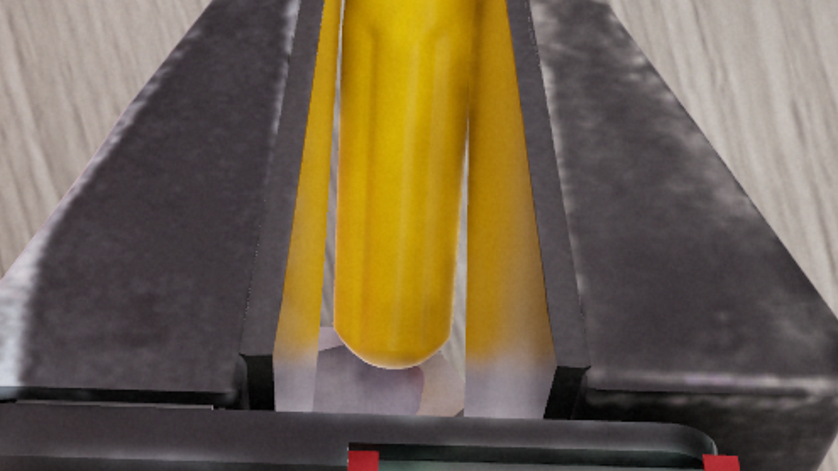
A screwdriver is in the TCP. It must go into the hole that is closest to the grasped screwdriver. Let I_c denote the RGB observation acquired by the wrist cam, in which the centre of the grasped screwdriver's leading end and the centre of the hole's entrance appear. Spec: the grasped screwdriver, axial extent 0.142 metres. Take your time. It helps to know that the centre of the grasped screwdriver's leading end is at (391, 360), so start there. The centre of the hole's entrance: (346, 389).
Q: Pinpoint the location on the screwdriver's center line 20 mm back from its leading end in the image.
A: (398, 227)
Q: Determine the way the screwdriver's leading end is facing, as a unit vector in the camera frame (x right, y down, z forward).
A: [-0.05, 0.90, 0.43]
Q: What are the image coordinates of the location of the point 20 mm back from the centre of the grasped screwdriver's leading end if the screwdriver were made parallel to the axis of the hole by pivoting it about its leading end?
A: (388, 231)
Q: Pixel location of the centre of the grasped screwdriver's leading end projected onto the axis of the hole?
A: (345, 373)
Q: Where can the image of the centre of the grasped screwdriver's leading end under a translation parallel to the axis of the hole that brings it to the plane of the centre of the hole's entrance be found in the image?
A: (392, 376)
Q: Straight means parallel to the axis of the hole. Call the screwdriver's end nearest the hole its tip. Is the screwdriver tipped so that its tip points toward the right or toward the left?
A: Its tip points toward the left.
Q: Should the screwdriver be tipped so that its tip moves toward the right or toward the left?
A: Its tip should move toward the right.
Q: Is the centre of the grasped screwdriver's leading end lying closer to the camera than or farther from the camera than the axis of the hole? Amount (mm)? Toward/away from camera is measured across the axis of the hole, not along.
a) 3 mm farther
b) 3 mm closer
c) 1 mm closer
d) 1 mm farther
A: a
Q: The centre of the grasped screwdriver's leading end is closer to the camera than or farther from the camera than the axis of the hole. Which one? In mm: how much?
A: 3 mm farther
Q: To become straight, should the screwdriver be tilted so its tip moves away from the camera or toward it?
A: It should be tilted so its tip moves away from the camera.
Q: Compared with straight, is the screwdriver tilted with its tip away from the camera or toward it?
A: It's tilted with its tip toward the camera.
